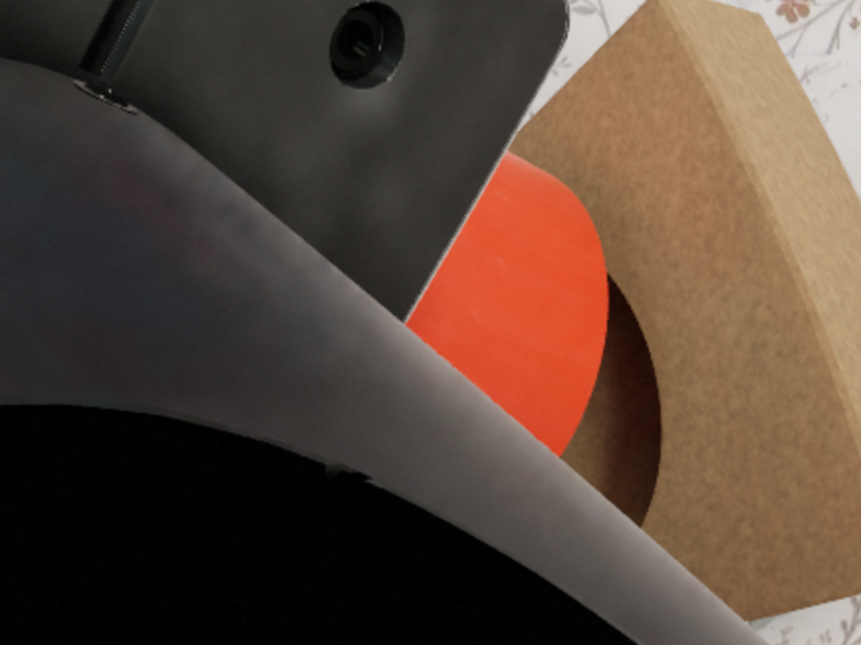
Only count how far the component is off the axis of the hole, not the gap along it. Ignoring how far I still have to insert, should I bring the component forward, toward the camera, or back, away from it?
I should bring it back.
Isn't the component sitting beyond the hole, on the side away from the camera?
No
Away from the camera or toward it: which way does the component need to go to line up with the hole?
away
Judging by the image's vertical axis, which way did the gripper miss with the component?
Up
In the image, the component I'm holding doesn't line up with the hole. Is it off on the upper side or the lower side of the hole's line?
upper
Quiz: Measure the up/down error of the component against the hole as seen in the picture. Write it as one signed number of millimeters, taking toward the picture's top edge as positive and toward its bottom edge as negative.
+15.5 mm
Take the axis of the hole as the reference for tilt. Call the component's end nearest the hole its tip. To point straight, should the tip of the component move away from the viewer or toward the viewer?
toward
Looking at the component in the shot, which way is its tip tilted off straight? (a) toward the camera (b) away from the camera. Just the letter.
b
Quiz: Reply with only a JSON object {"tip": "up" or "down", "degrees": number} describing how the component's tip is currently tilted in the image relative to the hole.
{"tip": "down", "degrees": 21}
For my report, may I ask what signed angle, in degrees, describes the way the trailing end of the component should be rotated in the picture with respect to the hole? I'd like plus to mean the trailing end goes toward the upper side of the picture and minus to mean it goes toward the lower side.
-21°
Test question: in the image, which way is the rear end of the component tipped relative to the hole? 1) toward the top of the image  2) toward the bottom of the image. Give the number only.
1
